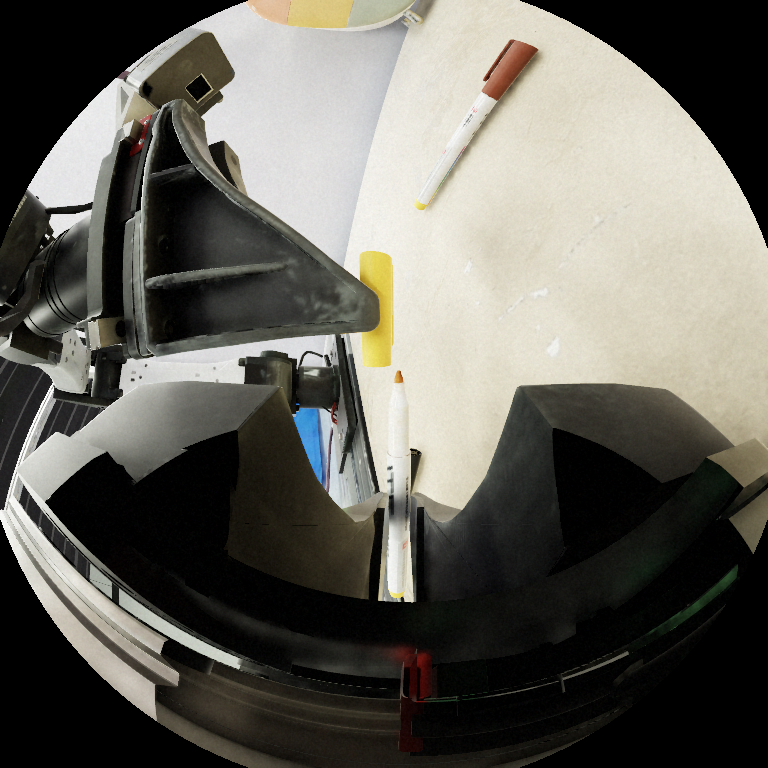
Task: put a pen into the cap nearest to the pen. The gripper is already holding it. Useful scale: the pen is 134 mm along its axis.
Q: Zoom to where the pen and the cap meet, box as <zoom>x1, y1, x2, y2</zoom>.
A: <zoom>360, 340, 480, 460</zoom>
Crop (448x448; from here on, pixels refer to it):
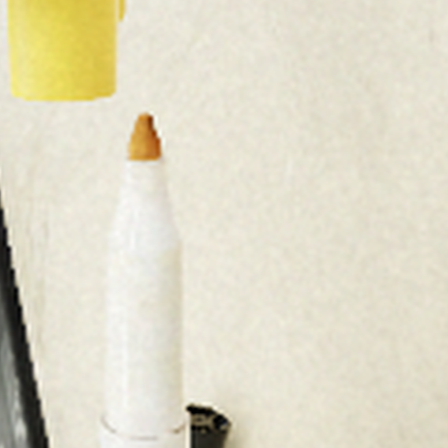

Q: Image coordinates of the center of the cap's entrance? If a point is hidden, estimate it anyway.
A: (63, 92)

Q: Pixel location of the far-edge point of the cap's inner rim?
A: (65, 83)

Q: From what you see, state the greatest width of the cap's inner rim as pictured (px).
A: 92 px

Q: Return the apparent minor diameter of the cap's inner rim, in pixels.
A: 17 px

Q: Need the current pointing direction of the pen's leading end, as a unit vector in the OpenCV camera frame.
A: [-0.02, -0.97, -0.24]

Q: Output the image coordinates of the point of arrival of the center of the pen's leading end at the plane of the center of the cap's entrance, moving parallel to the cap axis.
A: (144, 94)

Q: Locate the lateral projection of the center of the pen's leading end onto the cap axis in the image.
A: (64, 109)

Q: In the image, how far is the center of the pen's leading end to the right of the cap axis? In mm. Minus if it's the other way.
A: 8.1

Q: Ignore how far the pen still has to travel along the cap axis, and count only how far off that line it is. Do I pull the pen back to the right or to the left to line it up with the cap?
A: left

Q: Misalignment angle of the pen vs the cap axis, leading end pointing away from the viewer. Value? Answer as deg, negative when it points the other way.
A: 1

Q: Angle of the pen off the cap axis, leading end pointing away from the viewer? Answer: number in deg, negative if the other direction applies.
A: 1
